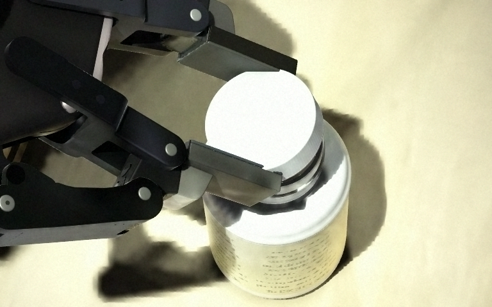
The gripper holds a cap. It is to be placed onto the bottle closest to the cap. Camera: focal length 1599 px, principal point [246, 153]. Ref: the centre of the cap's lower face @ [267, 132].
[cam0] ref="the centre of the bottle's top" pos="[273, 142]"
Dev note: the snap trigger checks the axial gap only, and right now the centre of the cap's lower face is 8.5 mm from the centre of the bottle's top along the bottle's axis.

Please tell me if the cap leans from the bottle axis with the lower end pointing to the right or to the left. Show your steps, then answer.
Lower end at [267, 132]
10 mm back along its center line: [260, 119]
If it were straight, that would be at [267, 120]
The difference has a component of 6.5 px to the left
At about 2.92 px/mm, that's 6.5 / 2.92 = 2.2 mm
Its tail end leans asin(2.2 / 10) = 13° that way, so its lower end points to the right
Answer: Right

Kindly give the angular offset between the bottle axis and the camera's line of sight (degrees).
24°

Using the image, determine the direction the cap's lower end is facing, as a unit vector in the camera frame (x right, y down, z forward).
[0.26, 0.41, 0.87]

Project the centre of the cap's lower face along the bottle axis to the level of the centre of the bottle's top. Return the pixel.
[268, 142]
